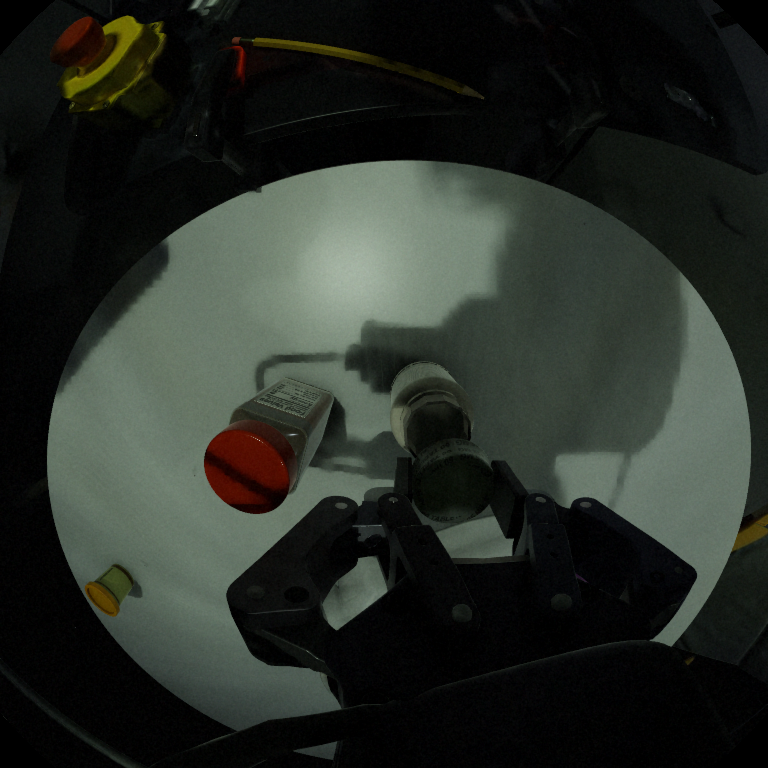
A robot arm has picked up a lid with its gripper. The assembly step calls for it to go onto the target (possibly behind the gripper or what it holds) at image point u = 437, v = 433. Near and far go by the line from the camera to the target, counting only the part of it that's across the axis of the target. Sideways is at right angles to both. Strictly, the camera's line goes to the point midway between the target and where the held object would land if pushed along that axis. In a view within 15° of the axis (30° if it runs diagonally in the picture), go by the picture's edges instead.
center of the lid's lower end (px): (450, 474)
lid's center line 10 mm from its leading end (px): (453, 485)
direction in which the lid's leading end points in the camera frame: [0.04, -0.30, 0.95]
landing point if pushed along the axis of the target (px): (448, 468)
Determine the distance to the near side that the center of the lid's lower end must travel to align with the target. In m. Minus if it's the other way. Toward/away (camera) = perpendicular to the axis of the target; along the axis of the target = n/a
0.0197
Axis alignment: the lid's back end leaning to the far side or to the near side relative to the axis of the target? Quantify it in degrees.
4° to the far side
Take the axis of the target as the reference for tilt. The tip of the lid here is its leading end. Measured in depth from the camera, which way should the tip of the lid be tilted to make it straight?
Away from the camera
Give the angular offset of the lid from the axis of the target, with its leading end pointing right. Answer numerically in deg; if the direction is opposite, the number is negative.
3
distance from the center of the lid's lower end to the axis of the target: 0.0198 m
